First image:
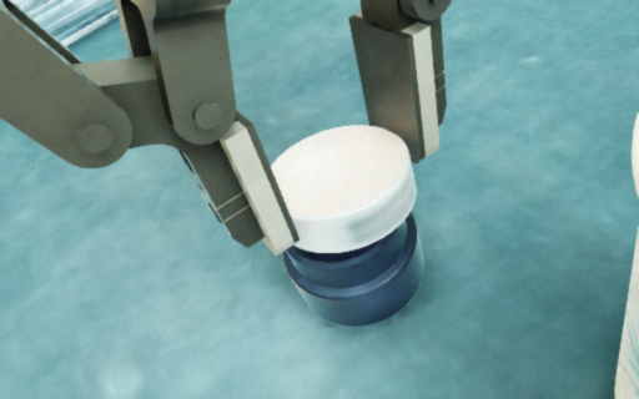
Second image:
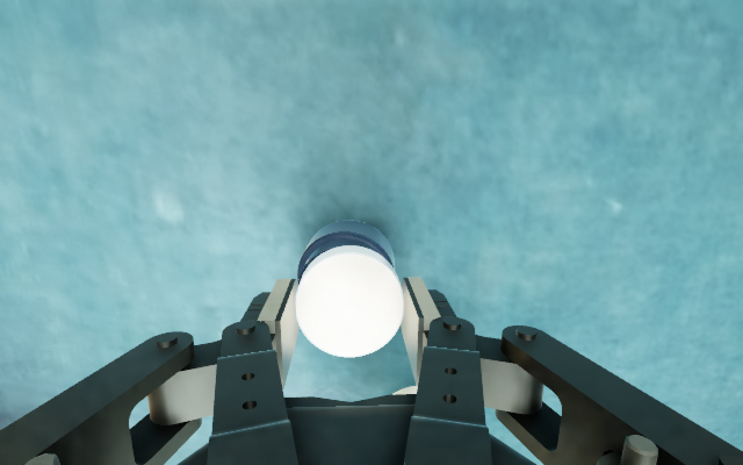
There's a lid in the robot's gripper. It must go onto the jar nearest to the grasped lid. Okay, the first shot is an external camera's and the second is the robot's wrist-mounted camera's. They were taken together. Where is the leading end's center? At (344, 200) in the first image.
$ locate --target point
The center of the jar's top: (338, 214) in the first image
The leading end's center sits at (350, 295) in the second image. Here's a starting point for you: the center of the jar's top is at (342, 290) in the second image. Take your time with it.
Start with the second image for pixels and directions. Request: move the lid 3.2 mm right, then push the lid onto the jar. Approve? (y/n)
No. That move goes the wrong way. Swing the lid's rear end 4° left and 9° away from the camera, pivoting on its leading end. Move the lid 3.2 mm left. Then guide it straight on.
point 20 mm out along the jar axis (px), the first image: (318, 166)
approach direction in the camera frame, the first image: [0.28, 0.63, 0.73]
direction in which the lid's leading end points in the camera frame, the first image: [0.27, 0.74, 0.61]
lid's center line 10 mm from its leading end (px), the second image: (350, 304)
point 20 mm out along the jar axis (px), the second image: (336, 315)
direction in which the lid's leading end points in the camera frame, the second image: [-0.05, -0.18, 0.98]
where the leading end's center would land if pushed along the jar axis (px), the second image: (350, 291)
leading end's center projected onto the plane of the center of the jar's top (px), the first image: (347, 208)
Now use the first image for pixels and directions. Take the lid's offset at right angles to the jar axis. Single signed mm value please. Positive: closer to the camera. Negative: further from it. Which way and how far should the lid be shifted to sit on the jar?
0.8
